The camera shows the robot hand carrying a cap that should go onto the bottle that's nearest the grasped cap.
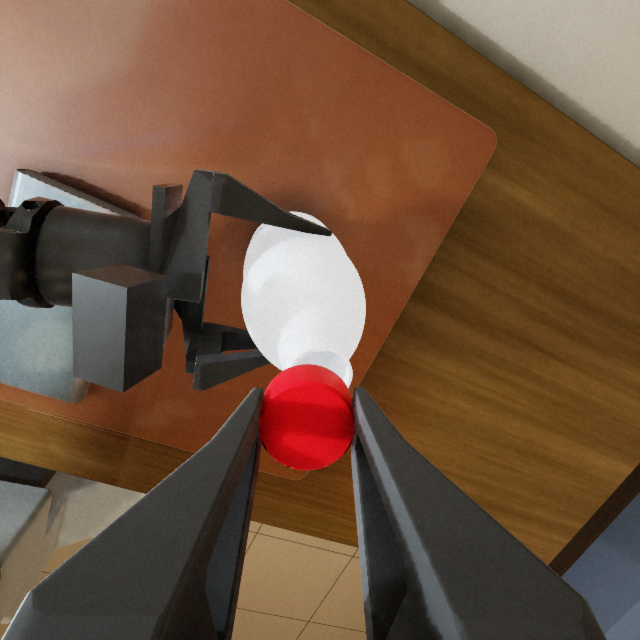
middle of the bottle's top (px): (321, 376)
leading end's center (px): (307, 405)
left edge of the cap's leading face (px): (263, 413)
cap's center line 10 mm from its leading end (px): (307, 419)
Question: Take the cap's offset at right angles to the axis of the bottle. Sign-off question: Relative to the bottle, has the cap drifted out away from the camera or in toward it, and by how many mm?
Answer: Out away from the camera, 2.3 mm
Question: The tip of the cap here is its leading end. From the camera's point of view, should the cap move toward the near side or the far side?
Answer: Toward the near side.
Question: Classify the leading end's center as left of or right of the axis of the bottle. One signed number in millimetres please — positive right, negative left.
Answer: -6.9
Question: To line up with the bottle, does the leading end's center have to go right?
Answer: yes
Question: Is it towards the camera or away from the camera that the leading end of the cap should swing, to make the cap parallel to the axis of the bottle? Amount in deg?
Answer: 8° towards
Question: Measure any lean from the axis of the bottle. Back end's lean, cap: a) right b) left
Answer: b
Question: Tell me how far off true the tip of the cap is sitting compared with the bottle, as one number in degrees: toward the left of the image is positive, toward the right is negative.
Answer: -4°
